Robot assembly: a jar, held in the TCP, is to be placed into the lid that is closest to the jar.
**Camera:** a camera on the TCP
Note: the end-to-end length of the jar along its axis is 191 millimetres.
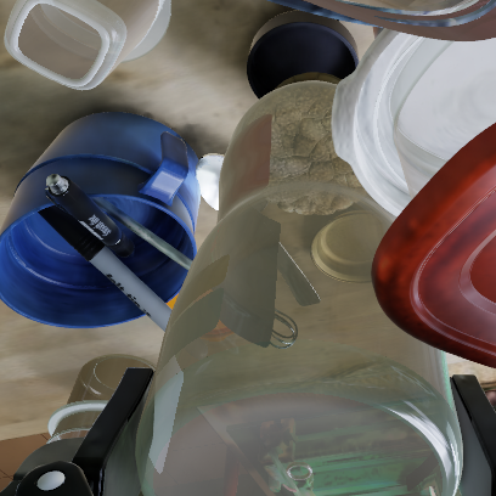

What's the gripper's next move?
Swing the jar's back end 8.9 degrees farther from the camera, pivoting on its leading end. Shift the jar 7.5 mm left and 18.9 mm closer to the camera. Then slide it straight in.
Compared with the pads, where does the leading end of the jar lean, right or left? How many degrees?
1.0 degrees right
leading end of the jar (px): [314, 118]
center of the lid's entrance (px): [303, 72]
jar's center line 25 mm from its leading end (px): [313, 141]
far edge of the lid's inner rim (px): [301, 115]
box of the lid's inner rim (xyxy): [250, 26, 355, 115]
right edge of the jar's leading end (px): [365, 121]
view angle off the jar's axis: 27.4 degrees
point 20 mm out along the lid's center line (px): [302, 92]
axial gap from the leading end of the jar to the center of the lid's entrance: 17.6 mm
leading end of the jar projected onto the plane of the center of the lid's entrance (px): [315, 101]
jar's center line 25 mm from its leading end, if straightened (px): [313, 147]
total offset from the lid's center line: 20.3 mm
